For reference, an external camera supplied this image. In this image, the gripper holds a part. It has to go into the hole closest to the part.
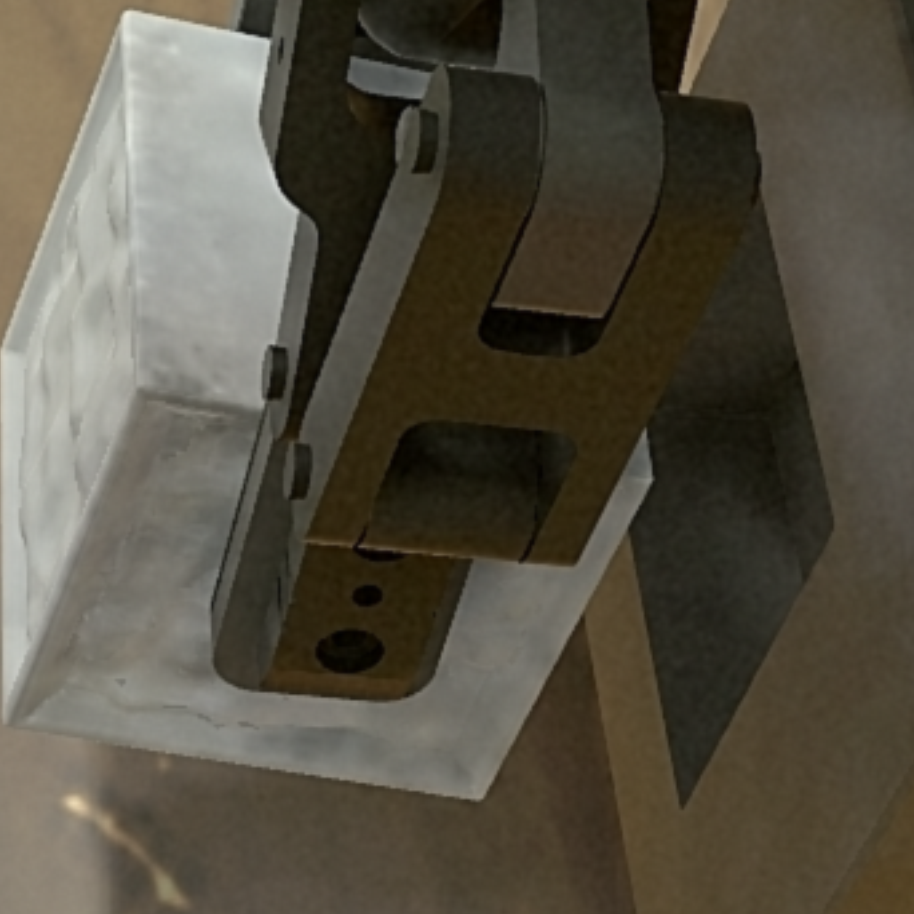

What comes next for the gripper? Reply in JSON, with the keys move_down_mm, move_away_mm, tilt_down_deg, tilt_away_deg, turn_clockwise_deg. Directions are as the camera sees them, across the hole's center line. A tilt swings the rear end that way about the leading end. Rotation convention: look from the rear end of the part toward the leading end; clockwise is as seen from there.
{"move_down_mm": -0.2, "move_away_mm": -0.4, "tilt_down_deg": 7, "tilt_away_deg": 1, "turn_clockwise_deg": 6}
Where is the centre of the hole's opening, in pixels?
(710, 461)
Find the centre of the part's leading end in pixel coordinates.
(544, 454)
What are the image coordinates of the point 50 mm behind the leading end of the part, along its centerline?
(80, 367)
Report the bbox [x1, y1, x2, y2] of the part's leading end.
[443, 106, 662, 804]
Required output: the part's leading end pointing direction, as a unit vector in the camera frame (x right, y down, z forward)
[0.93, 0.17, 0.32]
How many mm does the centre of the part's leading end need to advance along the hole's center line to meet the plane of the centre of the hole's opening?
18 mm
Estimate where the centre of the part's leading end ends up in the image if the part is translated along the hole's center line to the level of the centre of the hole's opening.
(709, 463)
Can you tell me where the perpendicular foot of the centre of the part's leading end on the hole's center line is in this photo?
(545, 452)
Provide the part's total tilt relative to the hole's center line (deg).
7 degrees
